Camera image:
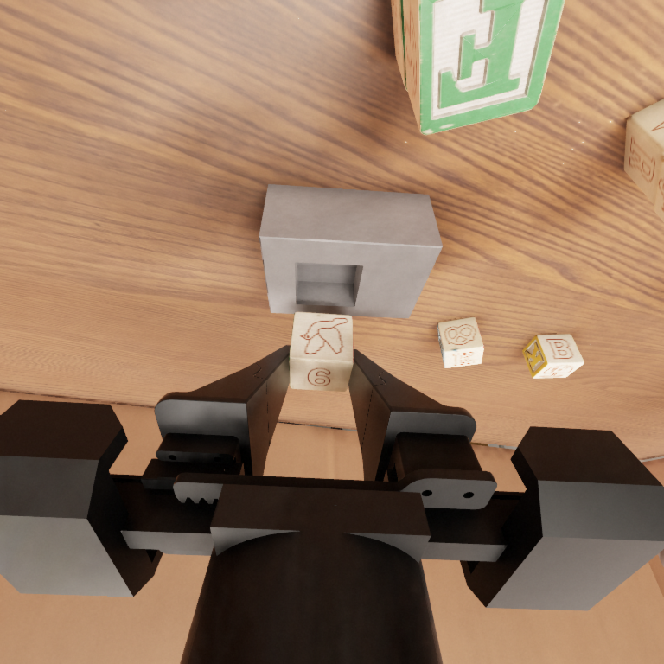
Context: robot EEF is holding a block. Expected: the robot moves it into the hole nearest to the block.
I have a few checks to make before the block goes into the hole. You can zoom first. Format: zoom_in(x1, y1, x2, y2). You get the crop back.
zoom_in(240, 210, 420, 390)
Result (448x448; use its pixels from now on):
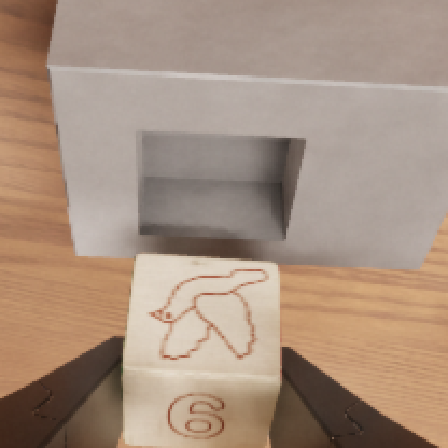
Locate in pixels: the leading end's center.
(203, 298)
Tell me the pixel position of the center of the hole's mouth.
(216, 190)
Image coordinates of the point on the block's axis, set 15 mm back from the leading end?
(200, 354)
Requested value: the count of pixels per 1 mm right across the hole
4.6
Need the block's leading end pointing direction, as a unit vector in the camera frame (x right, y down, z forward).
[0.02, -0.79, 0.61]
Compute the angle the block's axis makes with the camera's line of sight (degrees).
52
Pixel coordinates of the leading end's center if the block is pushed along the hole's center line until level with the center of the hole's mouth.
(204, 239)
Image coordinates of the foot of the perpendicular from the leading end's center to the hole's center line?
(216, 251)
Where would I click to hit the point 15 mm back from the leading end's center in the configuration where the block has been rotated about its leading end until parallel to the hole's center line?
(202, 357)
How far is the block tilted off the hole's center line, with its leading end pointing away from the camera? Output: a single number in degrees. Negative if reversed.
5
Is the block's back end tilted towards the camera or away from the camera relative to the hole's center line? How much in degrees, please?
5 deg towards
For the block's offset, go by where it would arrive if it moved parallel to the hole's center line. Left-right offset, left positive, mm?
2.5 mm
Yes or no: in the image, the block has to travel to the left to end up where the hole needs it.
No
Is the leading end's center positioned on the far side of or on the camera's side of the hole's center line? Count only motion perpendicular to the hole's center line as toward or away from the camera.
far side
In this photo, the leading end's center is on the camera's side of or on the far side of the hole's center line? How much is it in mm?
17.5 mm to the far side
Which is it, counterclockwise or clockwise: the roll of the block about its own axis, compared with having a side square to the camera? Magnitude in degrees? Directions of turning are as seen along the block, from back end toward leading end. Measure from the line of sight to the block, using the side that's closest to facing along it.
1 deg clockwise
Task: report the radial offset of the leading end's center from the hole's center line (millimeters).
17.6
